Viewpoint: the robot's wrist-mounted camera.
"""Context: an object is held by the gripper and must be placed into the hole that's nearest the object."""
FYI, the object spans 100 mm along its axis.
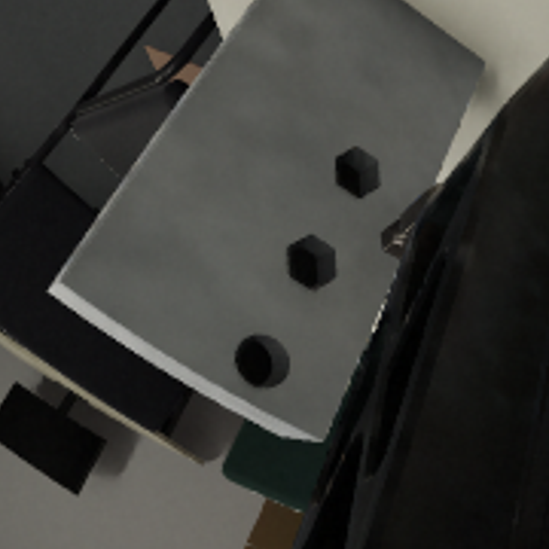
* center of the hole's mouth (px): (312, 262)
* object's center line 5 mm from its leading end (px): (403, 235)
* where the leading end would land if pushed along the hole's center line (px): (332, 265)
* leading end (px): (395, 243)
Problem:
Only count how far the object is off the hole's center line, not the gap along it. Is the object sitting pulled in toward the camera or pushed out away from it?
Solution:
Pushed out away from the camera, 4.4 mm.
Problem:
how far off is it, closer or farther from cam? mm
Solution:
farther, 4.4 mm
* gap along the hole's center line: 30.2 mm
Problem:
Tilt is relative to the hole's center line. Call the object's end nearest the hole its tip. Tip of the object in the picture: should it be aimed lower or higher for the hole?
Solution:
higher
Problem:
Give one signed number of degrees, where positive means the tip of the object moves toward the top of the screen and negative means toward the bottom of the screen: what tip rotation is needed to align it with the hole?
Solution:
9
